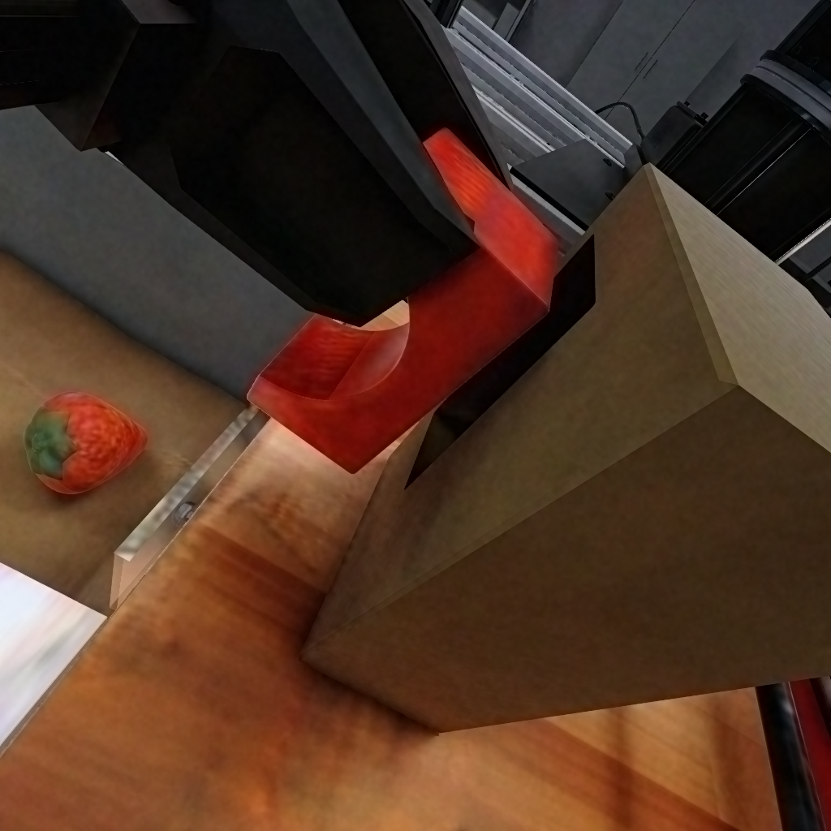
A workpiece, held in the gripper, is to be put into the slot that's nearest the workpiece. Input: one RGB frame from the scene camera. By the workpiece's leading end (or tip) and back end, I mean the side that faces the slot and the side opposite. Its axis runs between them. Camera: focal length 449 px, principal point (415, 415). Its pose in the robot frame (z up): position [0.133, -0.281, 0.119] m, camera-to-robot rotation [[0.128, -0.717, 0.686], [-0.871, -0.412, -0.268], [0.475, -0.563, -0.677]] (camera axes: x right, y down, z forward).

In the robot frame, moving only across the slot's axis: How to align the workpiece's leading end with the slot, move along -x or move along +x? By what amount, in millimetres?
+x, 2.7 mm
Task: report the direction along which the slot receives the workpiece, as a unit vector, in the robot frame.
[-0.17, -0.99, 0.00]
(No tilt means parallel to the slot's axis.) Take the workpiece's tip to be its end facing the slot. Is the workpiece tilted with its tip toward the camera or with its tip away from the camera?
It's tilted 4.0° with its tip away from the camera.
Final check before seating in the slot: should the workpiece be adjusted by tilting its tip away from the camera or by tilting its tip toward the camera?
It should be adjusted by tilting its tip 4.0° toward the camera.
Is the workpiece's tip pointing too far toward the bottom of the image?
Yes
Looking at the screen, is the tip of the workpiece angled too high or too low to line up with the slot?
Too low
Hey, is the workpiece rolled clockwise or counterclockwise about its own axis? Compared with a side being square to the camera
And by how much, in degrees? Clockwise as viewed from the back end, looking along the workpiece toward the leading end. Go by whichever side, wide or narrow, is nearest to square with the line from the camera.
Clockwise, 35.1°
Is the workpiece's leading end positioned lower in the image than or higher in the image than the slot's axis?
Lower
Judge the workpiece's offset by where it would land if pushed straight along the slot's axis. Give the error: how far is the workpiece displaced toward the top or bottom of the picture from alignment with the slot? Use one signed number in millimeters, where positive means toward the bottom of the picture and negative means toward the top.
+4.0 mm
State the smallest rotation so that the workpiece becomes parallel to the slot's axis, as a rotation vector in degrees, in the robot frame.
[-7, 1, 0]
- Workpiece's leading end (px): (446, 371)
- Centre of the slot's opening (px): (488, 376)
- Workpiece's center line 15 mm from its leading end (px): (391, 325)
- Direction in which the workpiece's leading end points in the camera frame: [0.77, 0.60, 0.23]
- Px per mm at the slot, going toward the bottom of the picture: 4.7
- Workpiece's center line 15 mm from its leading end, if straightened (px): (387, 331)
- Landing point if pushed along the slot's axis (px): (478, 391)
